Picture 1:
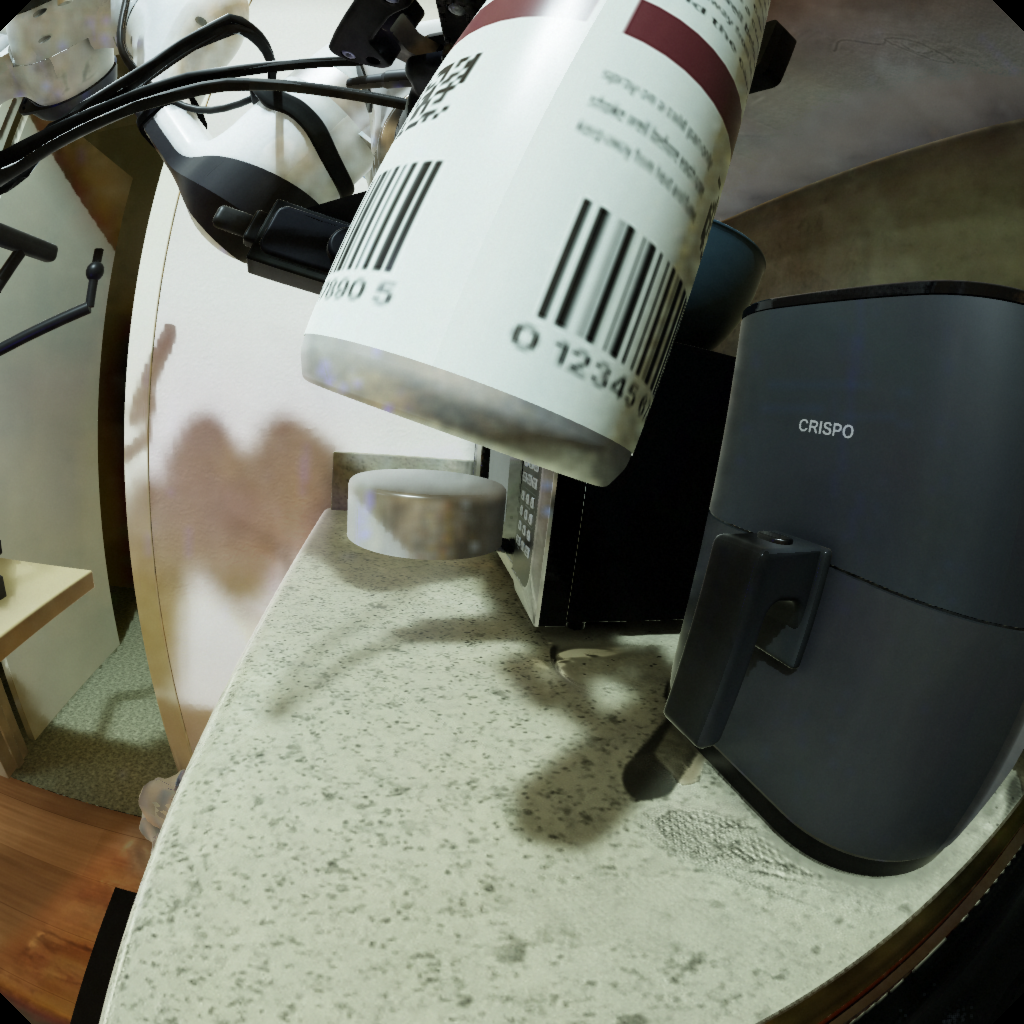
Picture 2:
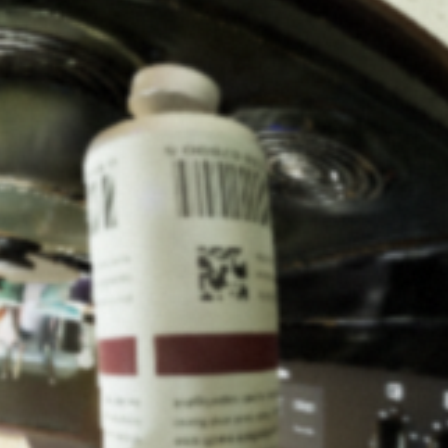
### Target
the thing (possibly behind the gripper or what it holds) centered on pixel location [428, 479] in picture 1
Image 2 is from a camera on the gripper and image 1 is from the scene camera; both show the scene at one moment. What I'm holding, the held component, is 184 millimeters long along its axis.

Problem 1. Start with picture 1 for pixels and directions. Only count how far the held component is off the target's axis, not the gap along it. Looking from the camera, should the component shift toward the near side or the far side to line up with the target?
Far side

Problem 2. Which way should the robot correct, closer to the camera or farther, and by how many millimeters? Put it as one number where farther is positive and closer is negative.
+3.5 mm

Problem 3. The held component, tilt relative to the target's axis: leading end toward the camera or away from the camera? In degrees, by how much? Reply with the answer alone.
1 degree toward

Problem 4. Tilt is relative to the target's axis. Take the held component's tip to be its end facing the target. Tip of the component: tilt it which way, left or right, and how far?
15° to the right

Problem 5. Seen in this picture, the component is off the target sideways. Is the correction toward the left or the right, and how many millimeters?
Toward the left, 3.6 mm
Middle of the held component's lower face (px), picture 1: (455, 430)
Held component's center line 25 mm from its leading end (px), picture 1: (512, 284)
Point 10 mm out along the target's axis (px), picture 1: (433, 418)
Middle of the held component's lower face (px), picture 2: (172, 144)
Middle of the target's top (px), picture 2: (171, 113)
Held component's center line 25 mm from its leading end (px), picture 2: (179, 221)
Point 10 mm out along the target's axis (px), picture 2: (166, 141)
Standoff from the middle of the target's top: 8.5 mm
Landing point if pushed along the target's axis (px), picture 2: (177, 121)
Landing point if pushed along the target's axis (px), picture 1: (450, 484)
